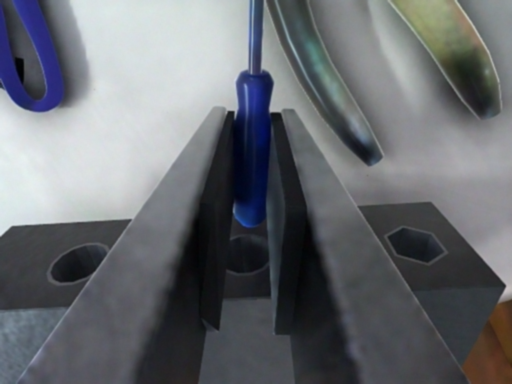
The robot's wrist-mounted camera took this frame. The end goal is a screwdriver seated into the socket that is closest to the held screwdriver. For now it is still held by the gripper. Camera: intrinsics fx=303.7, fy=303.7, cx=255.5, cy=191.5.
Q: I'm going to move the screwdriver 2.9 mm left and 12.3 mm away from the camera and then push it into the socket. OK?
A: No. That move goes the wrong way. Tilt the screwdriver's rear end 5° left and 9° away from the camera, pivoting on its leading end. Shift the screwdriver 2.9 mm left and 12.3 mm toward the camera. Then push it straight in.
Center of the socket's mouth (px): (245, 253)
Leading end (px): (250, 218)
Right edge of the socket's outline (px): (271, 250)
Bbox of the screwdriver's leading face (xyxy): [236, 209, 264, 229]
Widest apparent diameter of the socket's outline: 53 px
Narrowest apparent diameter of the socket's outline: 36 px
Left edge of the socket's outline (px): (218, 256)
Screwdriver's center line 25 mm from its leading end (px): (252, 159)
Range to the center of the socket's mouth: 9.9 cm
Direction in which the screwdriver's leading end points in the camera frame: [-0.03, 0.76, 0.65]
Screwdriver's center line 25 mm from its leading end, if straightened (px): (244, 153)
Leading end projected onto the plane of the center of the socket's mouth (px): (251, 228)
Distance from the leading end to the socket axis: 12.6 mm
